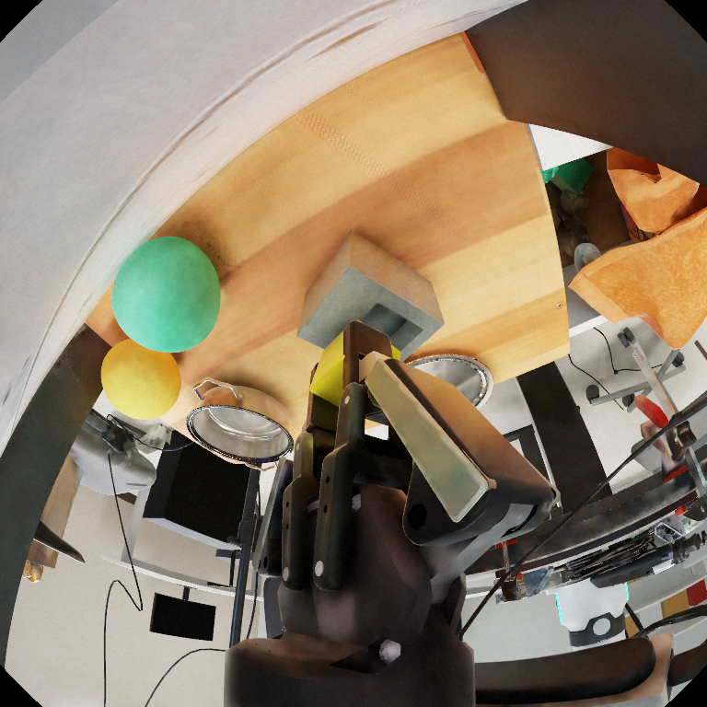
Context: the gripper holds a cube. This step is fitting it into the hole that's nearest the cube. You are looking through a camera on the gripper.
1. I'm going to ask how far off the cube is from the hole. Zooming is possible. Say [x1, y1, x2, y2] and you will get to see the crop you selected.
[240, 210, 460, 430]
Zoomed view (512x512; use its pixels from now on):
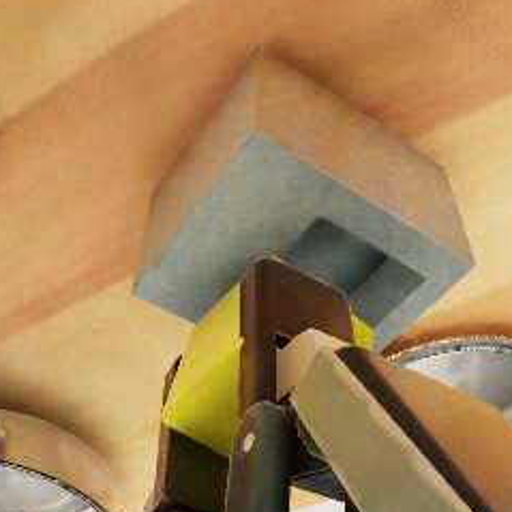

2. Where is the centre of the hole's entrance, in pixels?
(332, 291)

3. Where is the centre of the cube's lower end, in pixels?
(281, 328)

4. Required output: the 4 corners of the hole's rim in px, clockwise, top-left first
(319, 214), (427, 278), (343, 356), (238, 304)

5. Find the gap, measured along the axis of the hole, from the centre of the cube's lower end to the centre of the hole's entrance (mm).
8

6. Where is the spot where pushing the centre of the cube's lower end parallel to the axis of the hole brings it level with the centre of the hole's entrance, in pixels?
(280, 303)

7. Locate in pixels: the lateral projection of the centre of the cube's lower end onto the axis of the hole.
(335, 316)

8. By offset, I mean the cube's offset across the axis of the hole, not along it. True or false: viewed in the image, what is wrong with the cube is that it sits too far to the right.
False

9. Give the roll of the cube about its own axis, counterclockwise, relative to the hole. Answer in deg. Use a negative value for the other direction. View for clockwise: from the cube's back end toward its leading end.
-3

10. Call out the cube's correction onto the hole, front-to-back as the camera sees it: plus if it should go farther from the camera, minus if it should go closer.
-3 mm

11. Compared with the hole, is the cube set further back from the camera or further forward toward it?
Further back

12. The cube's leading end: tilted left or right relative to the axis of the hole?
Right

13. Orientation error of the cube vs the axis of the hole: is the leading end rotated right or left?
Right

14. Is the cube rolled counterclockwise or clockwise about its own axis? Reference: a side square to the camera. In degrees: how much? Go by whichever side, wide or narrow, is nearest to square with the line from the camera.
29° clockwise

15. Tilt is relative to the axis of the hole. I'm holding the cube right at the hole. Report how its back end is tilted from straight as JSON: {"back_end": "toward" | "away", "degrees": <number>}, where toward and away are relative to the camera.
{"back_end": "toward", "degrees": 6}

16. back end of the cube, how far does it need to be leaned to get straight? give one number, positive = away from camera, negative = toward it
+6°
